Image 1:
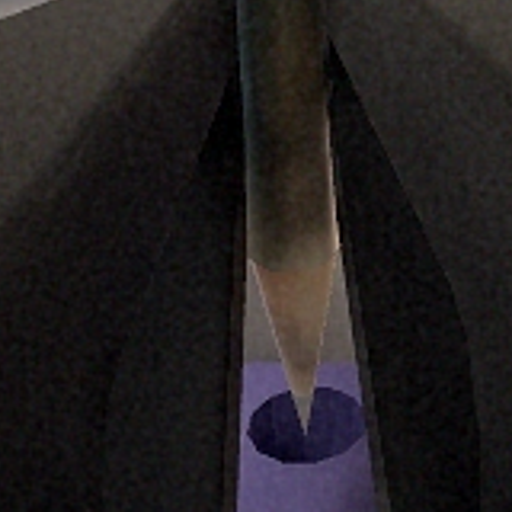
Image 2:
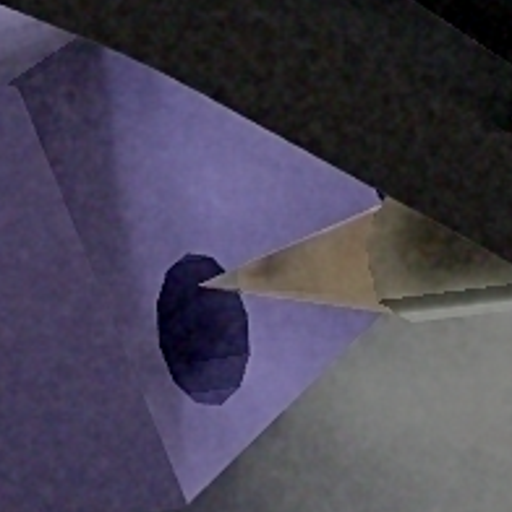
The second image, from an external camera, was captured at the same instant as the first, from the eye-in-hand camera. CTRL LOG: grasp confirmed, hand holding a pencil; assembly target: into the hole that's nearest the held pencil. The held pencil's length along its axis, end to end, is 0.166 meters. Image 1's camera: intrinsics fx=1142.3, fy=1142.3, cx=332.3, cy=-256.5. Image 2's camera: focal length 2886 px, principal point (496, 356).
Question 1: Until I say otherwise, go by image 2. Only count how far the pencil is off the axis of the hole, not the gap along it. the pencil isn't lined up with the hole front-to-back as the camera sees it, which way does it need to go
back, away from the camera

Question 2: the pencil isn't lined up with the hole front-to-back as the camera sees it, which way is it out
forward, toward the camera

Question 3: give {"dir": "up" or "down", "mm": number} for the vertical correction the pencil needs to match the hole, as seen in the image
{"dir": "down", "mm": 3.0}
